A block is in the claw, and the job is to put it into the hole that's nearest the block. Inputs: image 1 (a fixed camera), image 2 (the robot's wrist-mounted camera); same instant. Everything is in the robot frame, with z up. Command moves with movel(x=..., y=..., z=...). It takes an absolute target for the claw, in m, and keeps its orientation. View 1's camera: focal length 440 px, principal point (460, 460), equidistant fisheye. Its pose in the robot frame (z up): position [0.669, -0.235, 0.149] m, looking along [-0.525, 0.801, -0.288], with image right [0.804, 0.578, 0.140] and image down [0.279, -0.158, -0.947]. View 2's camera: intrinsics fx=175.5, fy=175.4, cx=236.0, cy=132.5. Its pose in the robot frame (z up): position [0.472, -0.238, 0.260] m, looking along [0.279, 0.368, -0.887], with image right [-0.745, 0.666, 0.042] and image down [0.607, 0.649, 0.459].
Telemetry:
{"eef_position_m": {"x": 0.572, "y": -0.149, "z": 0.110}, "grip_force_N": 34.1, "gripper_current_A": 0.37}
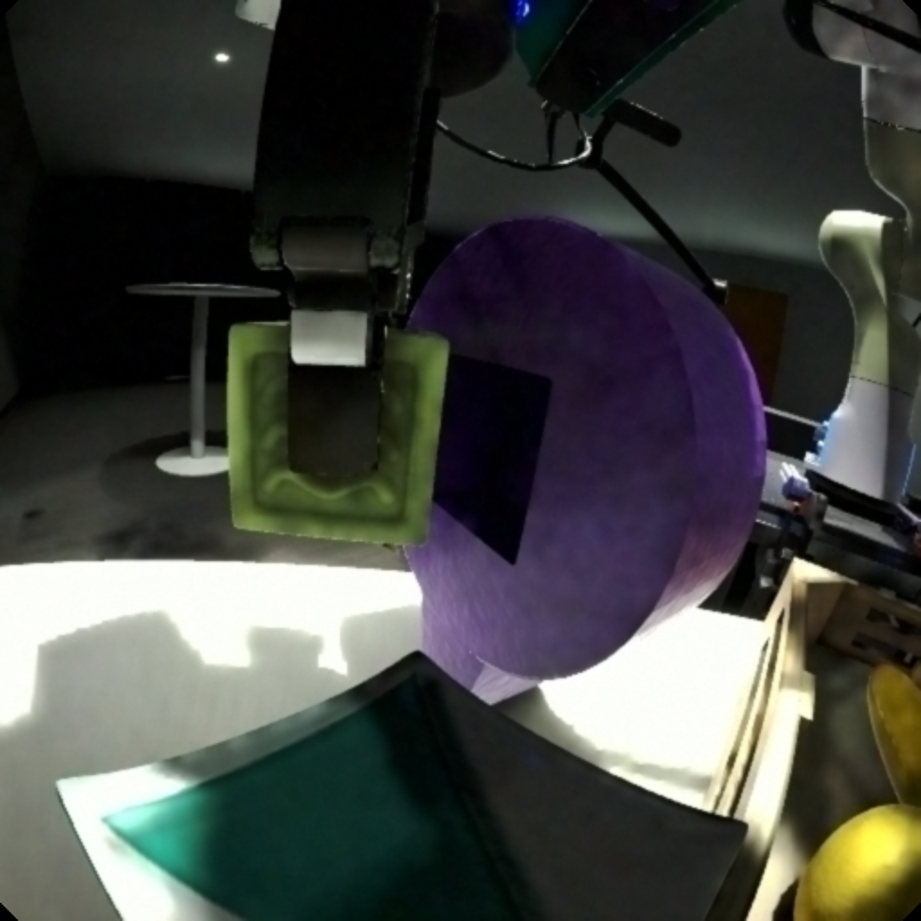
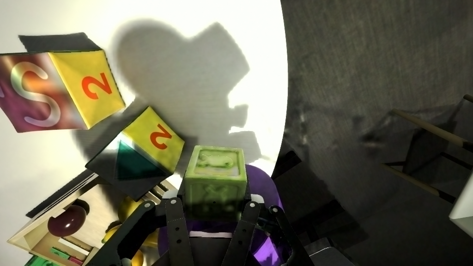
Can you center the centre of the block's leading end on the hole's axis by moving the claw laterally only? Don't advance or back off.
movel(x=0.576, y=-0.151, z=0.103)
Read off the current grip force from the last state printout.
34.1 N
